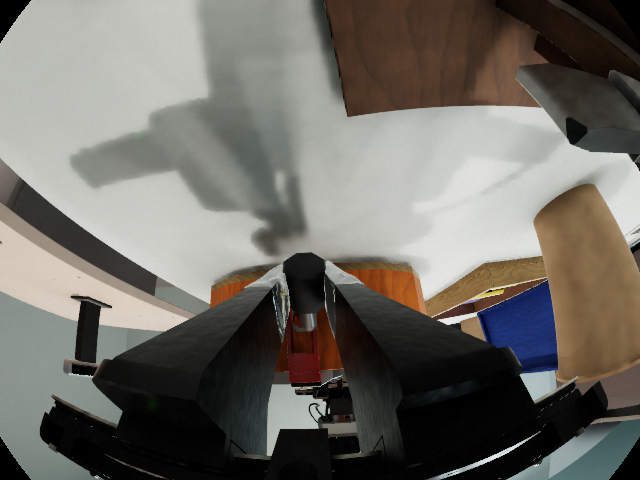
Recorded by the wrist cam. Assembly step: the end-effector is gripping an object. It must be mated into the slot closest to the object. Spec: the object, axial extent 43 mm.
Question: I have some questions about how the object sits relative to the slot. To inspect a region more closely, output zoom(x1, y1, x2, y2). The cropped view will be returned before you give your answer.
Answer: zoom(280, 280, 380, 380)
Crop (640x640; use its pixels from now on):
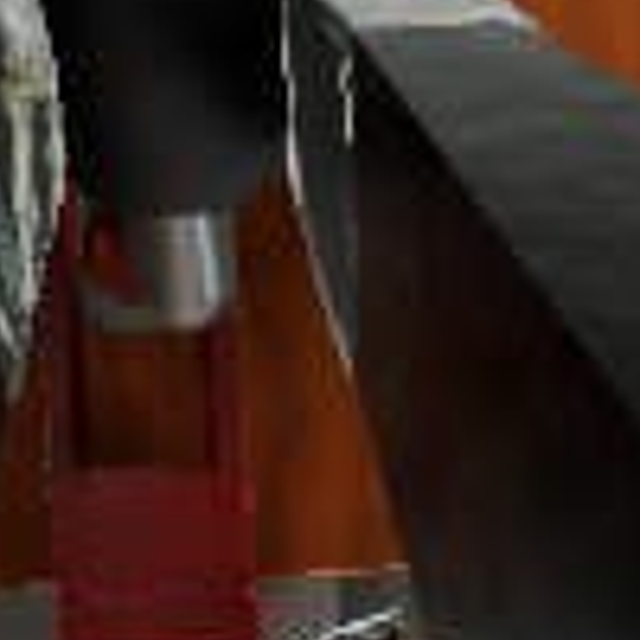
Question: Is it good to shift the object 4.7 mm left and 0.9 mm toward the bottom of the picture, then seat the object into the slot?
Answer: Not yet. Tilt the object's rear end 5° left and 28° toward the bottom of the picture, pivoting on its leading end. Then make that move, and push it straight in.
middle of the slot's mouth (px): (138, 321)
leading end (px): (187, 303)
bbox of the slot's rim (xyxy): [71, 171, 210, 472]
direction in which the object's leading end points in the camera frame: [0.02, 0.81, 0.59]
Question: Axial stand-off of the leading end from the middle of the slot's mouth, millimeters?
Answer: Hard to tell from nearly end-on: roughly 2 to 17 mm. A side view would settle it.
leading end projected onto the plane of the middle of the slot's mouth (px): (195, 309)
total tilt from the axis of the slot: 28°
